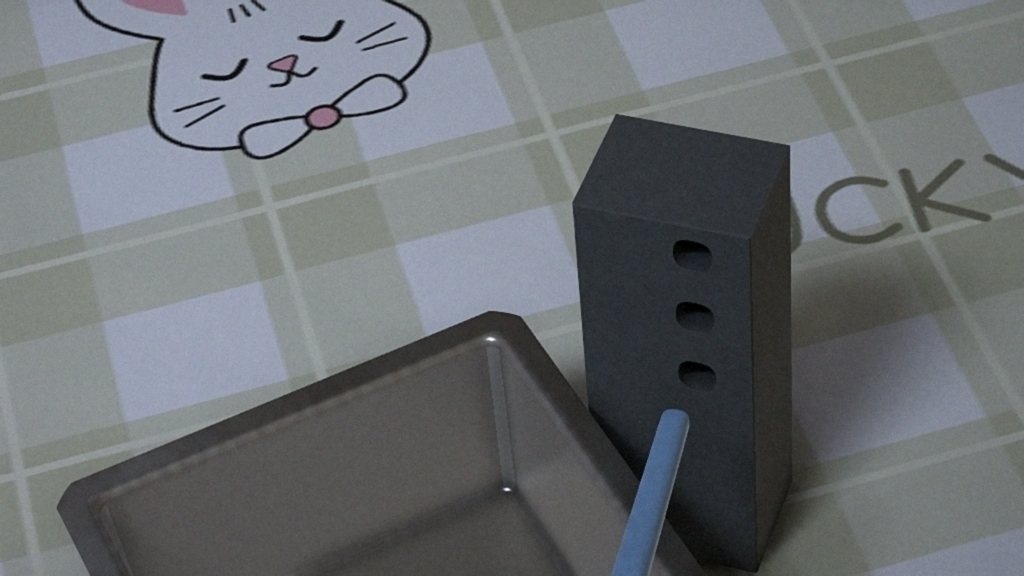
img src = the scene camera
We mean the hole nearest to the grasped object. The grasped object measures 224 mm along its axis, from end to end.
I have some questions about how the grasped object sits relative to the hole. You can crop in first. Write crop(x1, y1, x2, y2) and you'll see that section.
crop(540, 256, 860, 576)
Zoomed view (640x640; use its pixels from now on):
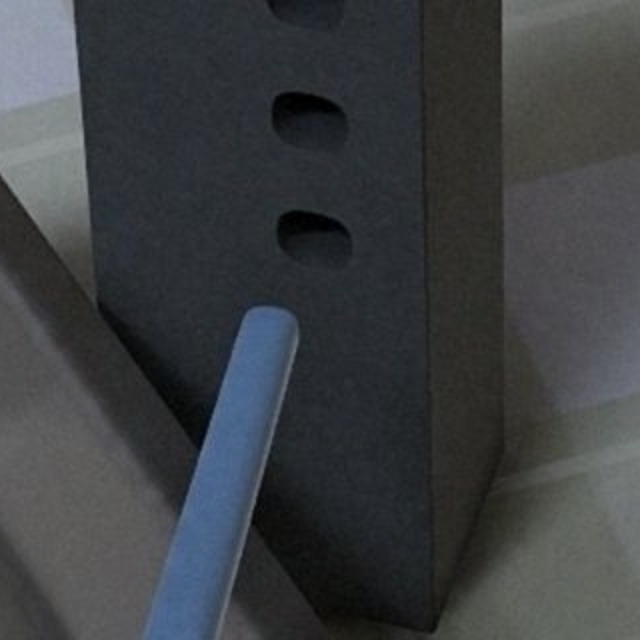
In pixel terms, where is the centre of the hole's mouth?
(310,122)
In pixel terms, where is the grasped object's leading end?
(272,323)
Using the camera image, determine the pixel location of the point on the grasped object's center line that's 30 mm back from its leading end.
(206,548)
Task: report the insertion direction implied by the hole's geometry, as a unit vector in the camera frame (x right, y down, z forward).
[0.34, -0.68, 0.65]
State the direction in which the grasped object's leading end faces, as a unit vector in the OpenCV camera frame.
[0.22, -0.58, 0.79]
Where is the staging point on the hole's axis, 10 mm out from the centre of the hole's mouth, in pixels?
(276,201)
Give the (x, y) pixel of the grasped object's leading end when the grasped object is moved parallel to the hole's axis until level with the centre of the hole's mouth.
(355,129)
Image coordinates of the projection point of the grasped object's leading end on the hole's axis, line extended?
(226,315)
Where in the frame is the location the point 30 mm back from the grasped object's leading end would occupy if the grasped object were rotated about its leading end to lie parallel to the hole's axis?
(163,581)
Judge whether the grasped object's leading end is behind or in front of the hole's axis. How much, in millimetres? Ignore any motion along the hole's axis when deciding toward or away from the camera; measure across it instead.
in front, 1.5 mm
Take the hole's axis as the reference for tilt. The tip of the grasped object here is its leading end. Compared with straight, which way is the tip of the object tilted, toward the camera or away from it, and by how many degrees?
Away from the camera, 10.7°
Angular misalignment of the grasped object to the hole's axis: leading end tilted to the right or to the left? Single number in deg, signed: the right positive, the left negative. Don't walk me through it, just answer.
-4.2
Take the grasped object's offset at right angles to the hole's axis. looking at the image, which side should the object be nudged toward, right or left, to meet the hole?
left
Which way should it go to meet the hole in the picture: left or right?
Left
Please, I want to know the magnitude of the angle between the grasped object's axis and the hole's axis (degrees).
11.5 degrees
